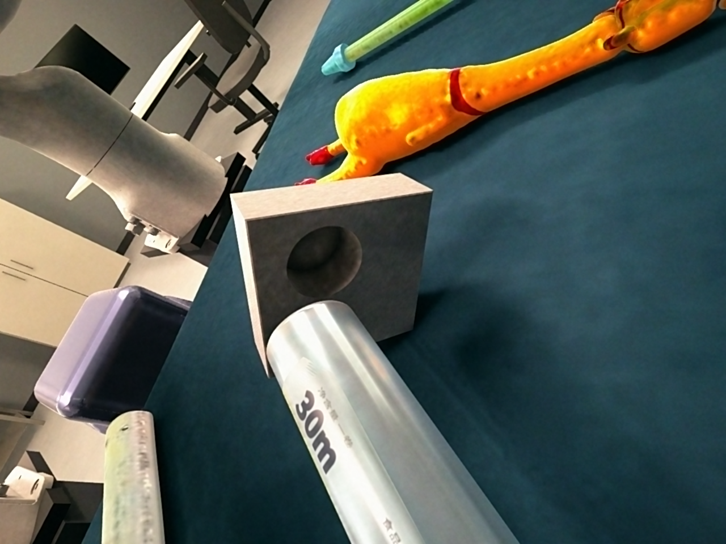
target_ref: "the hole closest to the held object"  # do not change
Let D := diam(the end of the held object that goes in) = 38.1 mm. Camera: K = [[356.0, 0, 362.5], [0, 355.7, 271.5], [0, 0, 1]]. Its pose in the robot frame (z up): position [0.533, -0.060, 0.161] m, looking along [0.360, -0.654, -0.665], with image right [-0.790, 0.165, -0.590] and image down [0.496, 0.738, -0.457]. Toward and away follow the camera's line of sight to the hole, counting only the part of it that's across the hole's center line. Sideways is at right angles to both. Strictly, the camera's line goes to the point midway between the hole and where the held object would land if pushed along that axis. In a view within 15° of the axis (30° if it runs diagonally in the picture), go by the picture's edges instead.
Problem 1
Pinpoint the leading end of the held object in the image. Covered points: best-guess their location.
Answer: [310, 332]
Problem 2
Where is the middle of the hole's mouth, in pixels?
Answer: [326, 263]
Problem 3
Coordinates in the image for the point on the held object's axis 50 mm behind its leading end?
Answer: [376, 445]
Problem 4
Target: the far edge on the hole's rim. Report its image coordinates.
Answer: [341, 289]
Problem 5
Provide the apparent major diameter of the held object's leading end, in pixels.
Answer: 94 px
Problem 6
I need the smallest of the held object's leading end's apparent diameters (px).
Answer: 50 px
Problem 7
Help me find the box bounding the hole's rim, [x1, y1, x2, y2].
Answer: [286, 225, 362, 297]
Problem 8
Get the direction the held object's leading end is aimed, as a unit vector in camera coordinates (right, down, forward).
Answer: [-0.51, -0.63, 0.59]
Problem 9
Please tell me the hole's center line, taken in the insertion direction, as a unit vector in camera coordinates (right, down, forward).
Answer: [-0.46, -0.49, 0.74]
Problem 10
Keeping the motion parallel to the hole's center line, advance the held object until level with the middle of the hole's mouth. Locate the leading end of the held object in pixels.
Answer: [286, 290]
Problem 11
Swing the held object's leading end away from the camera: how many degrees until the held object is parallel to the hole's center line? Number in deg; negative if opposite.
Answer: 12.4
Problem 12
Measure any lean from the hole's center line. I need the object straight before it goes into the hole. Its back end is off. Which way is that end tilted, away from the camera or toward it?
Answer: Away from the camera.
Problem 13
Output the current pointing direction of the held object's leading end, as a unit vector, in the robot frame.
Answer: [0.30, -0.93, 0.20]
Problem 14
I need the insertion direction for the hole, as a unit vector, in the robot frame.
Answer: [0.39, -0.92, 0.00]
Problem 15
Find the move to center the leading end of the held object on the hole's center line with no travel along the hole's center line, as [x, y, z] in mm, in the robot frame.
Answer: [-19.8, -8.4, -7.0]
